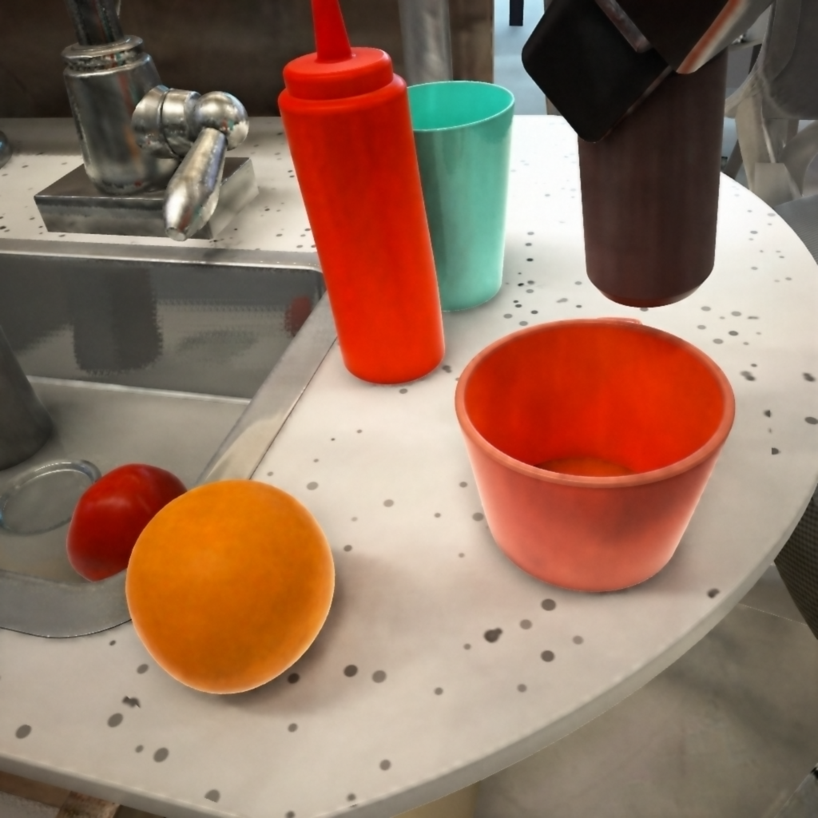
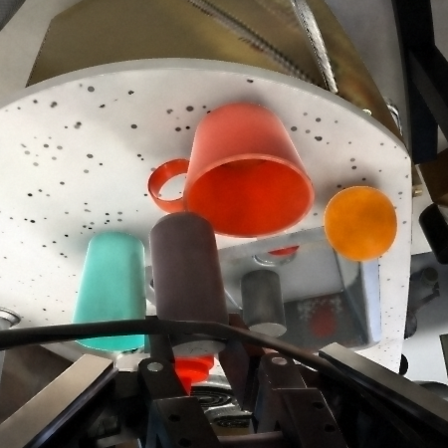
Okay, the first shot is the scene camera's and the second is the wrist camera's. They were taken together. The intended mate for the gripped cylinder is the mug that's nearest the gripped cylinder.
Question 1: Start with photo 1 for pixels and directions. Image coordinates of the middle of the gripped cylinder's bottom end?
(648, 278)
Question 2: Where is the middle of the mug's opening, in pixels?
(589, 390)
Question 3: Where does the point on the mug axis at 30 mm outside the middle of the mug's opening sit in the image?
(598, 265)
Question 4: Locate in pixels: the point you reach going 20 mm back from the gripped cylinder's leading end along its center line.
(648, 198)
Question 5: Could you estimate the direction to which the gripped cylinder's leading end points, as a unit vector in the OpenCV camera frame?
[0.21, 0.72, 0.66]
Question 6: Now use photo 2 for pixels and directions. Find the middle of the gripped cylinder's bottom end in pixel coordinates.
(180, 226)
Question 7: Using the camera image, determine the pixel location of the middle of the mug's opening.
(249, 201)
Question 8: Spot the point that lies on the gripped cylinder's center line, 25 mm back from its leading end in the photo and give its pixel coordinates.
(187, 279)
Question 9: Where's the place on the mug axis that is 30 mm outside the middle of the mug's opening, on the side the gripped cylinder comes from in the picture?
(255, 260)
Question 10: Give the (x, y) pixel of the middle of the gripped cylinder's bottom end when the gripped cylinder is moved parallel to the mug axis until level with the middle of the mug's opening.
(180, 204)
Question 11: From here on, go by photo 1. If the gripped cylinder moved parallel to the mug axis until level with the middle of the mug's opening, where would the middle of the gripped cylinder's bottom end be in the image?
(643, 322)
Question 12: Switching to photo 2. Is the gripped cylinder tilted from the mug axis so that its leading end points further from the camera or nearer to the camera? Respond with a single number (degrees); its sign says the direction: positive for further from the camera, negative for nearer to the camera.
-4
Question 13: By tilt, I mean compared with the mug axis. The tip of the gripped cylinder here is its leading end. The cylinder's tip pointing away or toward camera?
toward
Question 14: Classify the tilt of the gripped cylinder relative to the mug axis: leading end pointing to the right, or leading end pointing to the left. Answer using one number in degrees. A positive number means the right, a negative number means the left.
-7
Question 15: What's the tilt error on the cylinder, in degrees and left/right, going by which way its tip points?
7° left
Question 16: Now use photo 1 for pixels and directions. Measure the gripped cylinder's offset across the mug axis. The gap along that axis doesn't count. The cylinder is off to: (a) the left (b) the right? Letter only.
b
